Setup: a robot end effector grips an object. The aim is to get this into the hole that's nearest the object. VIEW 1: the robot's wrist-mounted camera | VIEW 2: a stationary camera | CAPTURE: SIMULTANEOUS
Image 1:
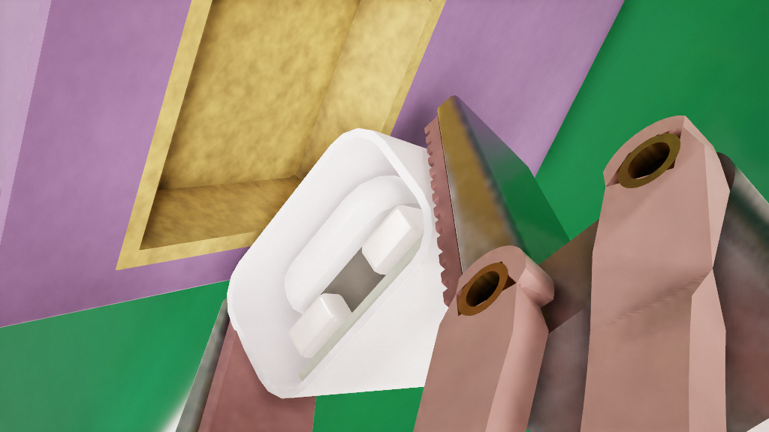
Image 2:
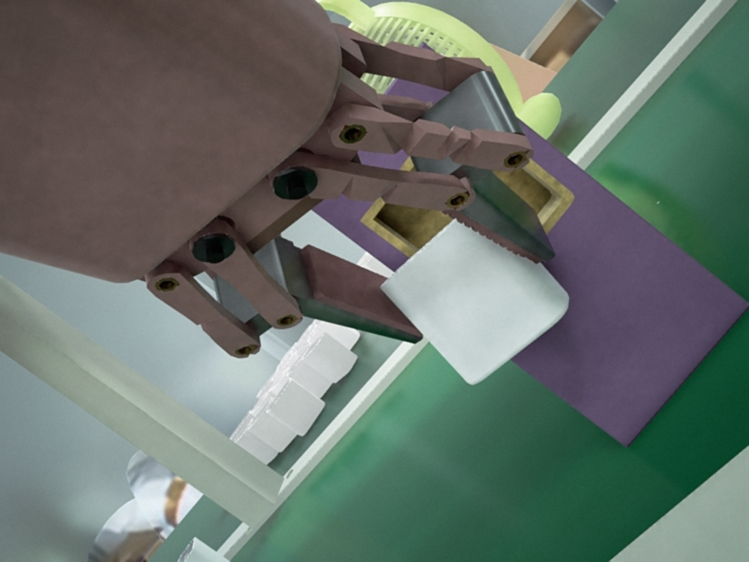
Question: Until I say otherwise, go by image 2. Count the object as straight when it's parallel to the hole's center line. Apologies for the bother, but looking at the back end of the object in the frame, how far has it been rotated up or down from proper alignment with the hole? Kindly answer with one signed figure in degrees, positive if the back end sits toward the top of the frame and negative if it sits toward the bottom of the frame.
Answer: -3.6°
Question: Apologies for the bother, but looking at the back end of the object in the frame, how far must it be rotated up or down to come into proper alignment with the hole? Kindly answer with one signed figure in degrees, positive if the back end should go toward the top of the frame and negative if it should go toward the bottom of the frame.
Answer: +3.6°
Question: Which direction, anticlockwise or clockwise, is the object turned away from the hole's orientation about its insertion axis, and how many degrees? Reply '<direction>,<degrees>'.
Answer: clockwise,9.3
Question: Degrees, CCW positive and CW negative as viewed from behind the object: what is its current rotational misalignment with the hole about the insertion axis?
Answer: -9.3°
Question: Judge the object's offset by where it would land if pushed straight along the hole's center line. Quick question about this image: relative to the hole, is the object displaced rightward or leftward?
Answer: It's displaced rightward.
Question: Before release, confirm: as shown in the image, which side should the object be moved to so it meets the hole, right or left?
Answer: Left
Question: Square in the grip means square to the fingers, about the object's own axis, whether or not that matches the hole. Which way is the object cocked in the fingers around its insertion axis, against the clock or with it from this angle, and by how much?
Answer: Against the clock, 6.4°
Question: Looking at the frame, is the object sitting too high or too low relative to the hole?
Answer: Too low
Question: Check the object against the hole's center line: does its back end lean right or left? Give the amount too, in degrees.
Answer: Left, 15.4 deg
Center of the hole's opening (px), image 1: (298, 114)
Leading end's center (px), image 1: (369, 221)
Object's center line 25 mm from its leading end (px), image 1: (438, 322)
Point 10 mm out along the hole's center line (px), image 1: (338, 142)
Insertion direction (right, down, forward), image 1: [-0.70, -0.53, 0.49]
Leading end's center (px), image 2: (480, 281)
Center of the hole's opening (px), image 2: (468, 208)
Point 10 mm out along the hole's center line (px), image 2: (472, 211)
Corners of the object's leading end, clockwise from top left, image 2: (401, 266), (476, 199), (564, 297), (485, 359)
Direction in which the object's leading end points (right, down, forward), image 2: [0.26, -0.24, 0.94]
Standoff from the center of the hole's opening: 10.2 mm
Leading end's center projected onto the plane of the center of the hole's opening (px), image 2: (477, 275)
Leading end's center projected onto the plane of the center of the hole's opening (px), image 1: (333, 194)
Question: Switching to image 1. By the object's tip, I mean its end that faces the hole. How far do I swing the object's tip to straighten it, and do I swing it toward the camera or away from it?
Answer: 3.8°, toward the camera
